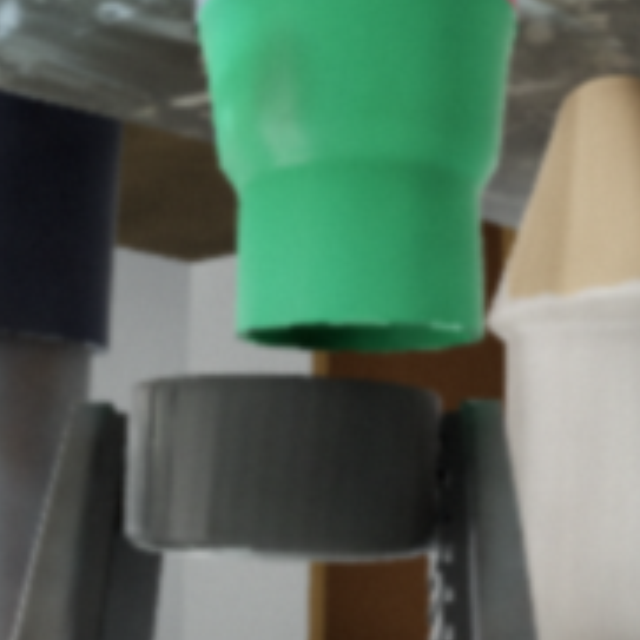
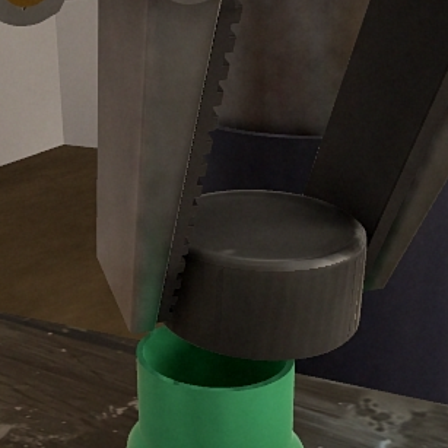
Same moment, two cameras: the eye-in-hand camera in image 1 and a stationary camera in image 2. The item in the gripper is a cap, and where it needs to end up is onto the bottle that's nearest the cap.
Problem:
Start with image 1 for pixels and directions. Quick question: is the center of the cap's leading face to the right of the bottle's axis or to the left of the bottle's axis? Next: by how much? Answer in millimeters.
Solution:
Left, 8.4 mm
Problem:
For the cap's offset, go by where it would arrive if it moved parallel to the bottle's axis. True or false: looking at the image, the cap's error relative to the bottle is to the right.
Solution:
False
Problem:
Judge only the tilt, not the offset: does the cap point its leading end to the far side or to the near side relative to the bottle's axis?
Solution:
Far side
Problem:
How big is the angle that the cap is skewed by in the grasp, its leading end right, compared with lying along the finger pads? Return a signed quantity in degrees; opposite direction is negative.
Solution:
1.1
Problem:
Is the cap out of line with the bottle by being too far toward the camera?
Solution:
No
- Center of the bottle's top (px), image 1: x=359, y=338
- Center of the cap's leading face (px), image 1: x=285, y=397
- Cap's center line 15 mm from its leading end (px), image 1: x=281, y=528
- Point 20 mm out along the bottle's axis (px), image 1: x=358, y=516
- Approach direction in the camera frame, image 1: [0.01, -0.98, 0.18]
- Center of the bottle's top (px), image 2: x=213, y=351
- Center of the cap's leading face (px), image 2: x=252, y=308
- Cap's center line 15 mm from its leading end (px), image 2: x=257, y=234
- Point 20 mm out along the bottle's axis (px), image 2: x=212, y=251
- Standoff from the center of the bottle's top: 6.6 mm
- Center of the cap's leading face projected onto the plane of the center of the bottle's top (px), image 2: x=252, y=340
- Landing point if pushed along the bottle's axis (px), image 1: x=286, y=340
